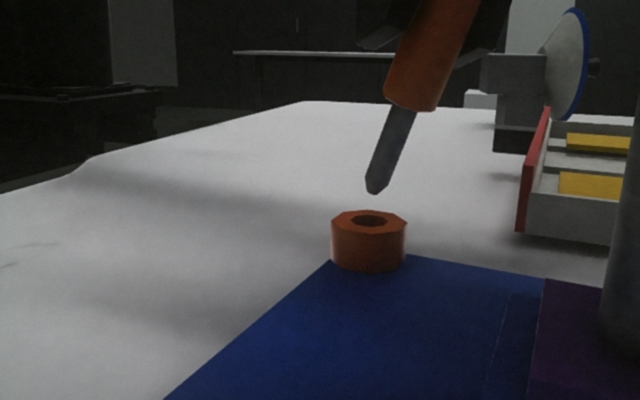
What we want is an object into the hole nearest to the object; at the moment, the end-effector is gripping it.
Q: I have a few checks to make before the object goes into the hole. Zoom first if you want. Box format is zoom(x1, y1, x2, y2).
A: zoom(260, 60, 470, 270)
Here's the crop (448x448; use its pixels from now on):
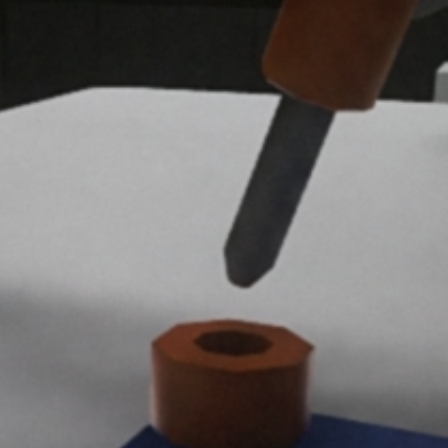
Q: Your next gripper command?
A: Swing the object's rear end 17° left and 10° away from the camera, pivoting on its leading end. Shift the object 3 mm toward the camera. Then push it straight in.
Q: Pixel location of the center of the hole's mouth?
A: (233, 342)
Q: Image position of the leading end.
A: (238, 282)
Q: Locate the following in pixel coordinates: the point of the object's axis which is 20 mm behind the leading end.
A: (292, 146)
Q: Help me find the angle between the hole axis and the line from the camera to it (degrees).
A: 71°
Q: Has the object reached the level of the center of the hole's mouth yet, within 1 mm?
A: no
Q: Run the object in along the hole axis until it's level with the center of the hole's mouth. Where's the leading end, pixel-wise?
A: (236, 336)
